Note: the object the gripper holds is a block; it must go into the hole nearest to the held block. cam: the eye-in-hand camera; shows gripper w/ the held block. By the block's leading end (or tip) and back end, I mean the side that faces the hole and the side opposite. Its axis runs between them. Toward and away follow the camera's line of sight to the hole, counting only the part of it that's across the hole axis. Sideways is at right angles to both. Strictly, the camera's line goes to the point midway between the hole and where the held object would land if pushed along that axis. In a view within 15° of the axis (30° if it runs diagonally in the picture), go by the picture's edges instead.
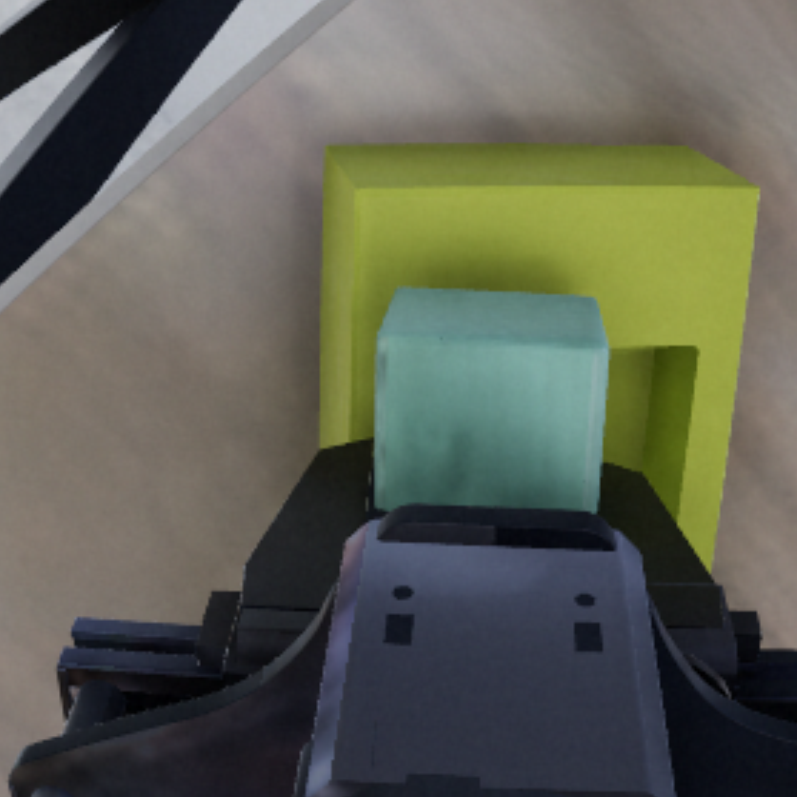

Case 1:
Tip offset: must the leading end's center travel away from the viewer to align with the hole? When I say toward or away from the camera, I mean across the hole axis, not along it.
yes
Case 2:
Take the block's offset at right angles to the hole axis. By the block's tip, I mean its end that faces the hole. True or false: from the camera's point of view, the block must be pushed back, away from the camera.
True
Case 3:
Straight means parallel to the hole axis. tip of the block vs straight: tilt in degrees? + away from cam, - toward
+14°
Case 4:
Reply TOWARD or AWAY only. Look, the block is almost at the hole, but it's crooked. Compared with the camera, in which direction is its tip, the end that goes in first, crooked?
AWAY
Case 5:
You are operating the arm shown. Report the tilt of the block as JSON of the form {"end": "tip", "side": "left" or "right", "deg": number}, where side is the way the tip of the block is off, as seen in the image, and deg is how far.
{"end": "tip", "side": "right", "deg": 10}
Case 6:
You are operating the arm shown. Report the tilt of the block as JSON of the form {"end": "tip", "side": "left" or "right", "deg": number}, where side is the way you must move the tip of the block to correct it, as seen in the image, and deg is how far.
{"end": "tip", "side": "left", "deg": 10}
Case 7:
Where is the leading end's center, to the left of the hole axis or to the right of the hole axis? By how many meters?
left, 0.0094 m
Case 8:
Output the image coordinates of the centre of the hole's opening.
(586, 534)
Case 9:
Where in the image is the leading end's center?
(487, 492)
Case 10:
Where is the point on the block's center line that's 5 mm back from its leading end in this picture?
(487, 503)
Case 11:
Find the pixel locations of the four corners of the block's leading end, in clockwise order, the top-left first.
(394, 285), (597, 293), (571, 680), (386, 672)
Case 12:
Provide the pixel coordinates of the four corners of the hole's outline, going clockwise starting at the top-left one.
(504, 351), (699, 344), (657, 687), (481, 707)
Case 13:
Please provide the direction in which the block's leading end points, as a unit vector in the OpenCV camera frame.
[-0.01, -0.29, 0.96]
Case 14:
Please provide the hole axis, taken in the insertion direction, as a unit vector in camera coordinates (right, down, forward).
[-0.27, -0.39, 0.88]
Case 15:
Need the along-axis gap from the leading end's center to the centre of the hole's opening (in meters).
0.0097 m
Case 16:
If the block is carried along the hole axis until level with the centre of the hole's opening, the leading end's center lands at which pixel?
(471, 465)
